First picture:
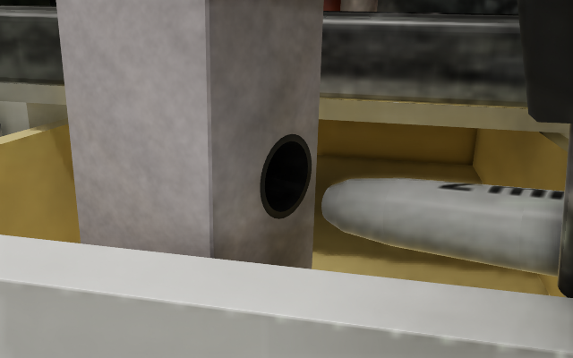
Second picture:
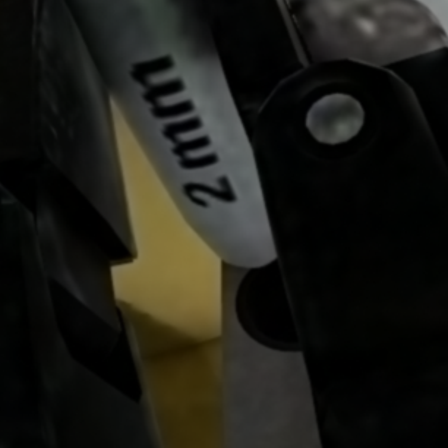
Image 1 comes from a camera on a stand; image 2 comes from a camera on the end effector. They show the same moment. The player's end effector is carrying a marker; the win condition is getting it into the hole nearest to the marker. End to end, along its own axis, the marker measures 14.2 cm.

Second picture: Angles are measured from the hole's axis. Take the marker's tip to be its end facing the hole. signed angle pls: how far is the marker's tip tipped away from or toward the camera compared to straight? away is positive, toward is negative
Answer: +6°
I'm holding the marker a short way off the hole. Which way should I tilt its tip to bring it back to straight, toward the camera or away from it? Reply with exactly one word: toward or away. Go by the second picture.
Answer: toward
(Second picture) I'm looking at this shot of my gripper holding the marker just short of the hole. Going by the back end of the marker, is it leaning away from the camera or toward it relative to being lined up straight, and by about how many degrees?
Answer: Toward the camera, 6°
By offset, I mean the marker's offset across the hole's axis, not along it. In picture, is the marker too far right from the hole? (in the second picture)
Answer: No
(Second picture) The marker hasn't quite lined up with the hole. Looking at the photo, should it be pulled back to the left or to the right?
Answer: It should be pulled back to the right.
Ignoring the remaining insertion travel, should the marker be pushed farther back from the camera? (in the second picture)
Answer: No.
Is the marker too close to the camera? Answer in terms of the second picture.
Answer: No.
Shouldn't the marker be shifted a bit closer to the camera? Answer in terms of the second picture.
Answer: Yes
